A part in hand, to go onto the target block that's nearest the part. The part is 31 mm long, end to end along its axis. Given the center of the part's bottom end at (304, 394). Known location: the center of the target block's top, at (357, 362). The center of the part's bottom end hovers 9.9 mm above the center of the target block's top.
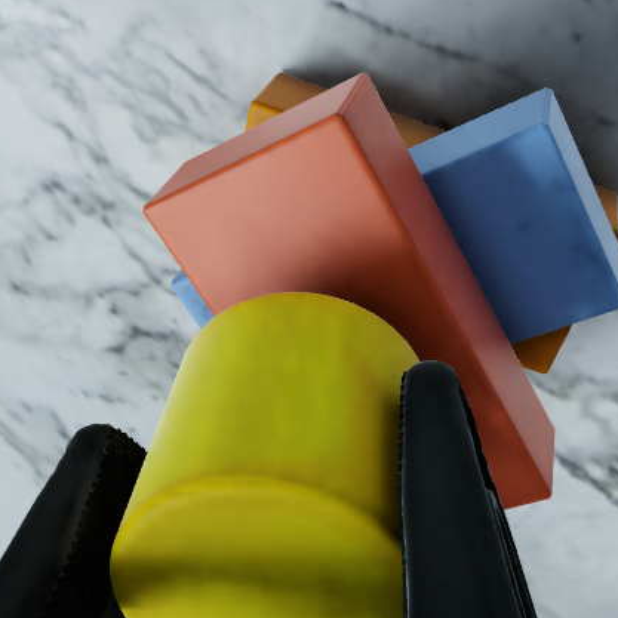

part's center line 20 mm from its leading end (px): (283, 514)
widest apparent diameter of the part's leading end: 249 px
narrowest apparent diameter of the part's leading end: 196 px
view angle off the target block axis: 37°
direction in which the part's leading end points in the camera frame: [0.05, -0.57, 0.82]
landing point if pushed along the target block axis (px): (324, 348)
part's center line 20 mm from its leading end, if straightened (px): (255, 511)

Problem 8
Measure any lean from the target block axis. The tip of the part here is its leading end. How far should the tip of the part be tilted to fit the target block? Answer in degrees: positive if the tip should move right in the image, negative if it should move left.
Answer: +8°

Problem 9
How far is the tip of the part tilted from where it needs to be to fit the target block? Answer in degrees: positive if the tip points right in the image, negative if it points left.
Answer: -8°
